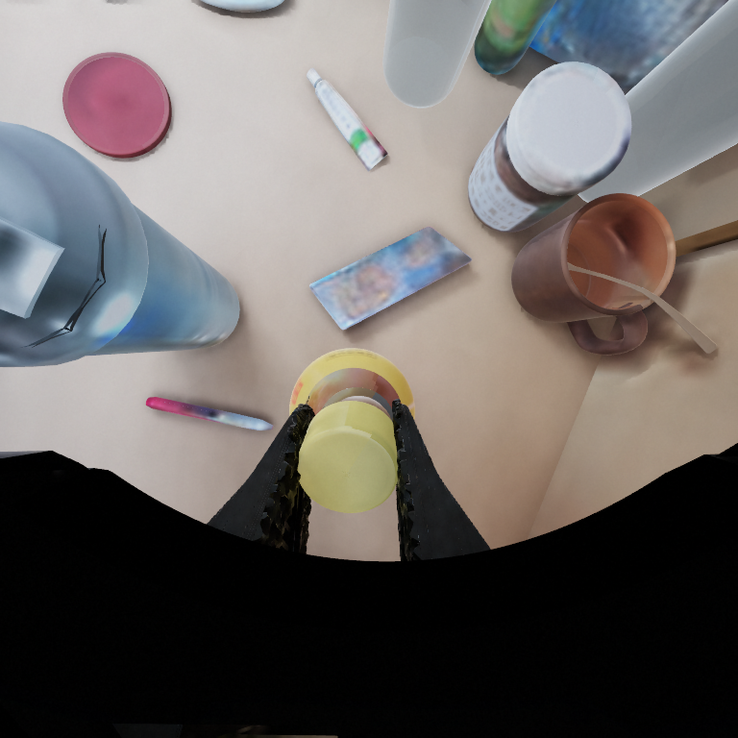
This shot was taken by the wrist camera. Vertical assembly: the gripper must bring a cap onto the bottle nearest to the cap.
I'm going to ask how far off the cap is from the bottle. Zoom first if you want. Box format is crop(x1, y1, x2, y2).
crop(290, 360, 430, 500)
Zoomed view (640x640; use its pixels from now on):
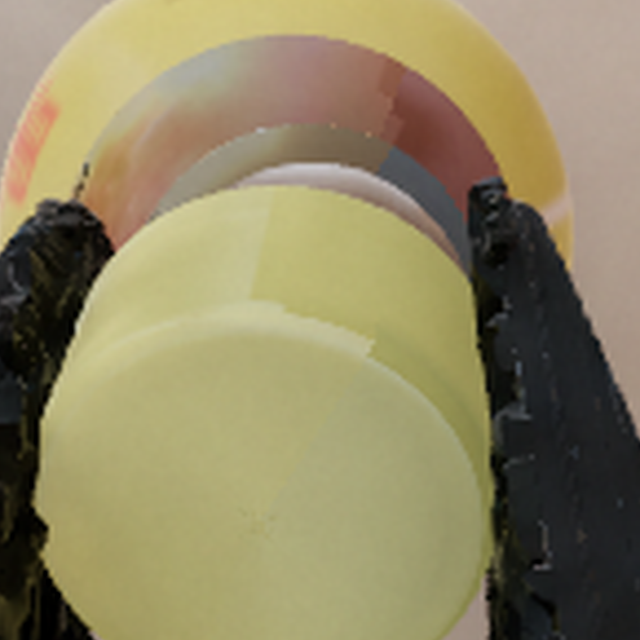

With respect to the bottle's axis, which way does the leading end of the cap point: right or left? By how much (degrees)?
right, 8°

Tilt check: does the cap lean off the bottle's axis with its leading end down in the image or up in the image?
up

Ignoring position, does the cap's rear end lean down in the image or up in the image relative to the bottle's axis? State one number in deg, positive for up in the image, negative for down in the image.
-19

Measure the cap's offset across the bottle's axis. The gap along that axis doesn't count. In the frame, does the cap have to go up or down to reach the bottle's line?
It has to go down in the frame.

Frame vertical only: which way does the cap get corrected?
Toward the bottom
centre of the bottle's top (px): (317, 339)
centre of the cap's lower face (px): (287, 375)
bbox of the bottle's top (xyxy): [164, 187, 468, 490]
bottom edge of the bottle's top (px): (317, 491)
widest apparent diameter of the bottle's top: 306 px
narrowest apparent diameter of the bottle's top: 295 px
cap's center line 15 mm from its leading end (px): (262, 505)
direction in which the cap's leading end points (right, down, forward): [0.06, -0.35, 0.93]

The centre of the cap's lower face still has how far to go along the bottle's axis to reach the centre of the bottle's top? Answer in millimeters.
Unclear from nearly end-on: about 14 to 29 mm. A side view would help.
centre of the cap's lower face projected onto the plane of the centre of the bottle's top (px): (278, 327)
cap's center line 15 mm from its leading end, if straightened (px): (297, 432)
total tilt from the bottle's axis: 21°
